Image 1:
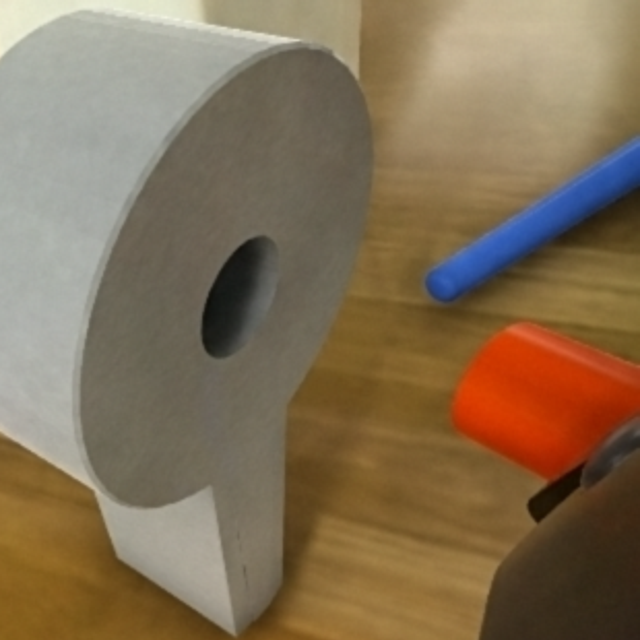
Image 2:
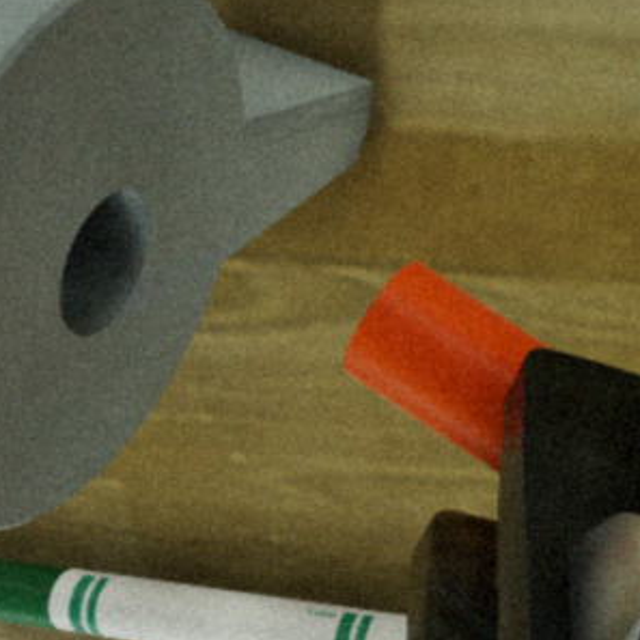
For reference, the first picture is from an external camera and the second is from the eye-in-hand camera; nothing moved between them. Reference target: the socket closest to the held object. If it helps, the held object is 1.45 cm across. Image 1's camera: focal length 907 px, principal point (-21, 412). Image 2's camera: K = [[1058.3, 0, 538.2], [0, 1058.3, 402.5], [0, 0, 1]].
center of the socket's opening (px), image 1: (241, 298)
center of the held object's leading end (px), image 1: (495, 379)
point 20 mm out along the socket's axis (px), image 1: (384, 354)
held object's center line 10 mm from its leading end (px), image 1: (580, 419)
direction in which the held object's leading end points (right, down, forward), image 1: [-0.49, -0.45, 0.75]
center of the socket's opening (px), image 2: (107, 264)
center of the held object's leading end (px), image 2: (381, 316)
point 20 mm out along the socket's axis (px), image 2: (272, 327)
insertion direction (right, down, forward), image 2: [-0.93, -0.35, 0.06]
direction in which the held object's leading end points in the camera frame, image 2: [-0.83, -0.55, 0.05]
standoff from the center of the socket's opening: 30.9 mm
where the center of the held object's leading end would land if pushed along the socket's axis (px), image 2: (123, 219)
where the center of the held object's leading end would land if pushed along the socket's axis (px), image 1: (263, 292)
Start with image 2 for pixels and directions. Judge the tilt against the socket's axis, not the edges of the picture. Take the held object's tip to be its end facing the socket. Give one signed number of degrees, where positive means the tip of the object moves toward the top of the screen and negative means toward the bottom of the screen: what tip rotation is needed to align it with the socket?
-12.6
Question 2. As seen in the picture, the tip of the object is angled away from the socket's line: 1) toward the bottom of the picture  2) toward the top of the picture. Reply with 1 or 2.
2
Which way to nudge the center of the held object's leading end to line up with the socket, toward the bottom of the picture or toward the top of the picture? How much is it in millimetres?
down, 5.3 mm
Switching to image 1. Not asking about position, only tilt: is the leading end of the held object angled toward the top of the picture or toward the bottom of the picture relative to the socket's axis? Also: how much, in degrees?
up, 4.3°
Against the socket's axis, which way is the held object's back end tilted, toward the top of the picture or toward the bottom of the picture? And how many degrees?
down, 4.3°
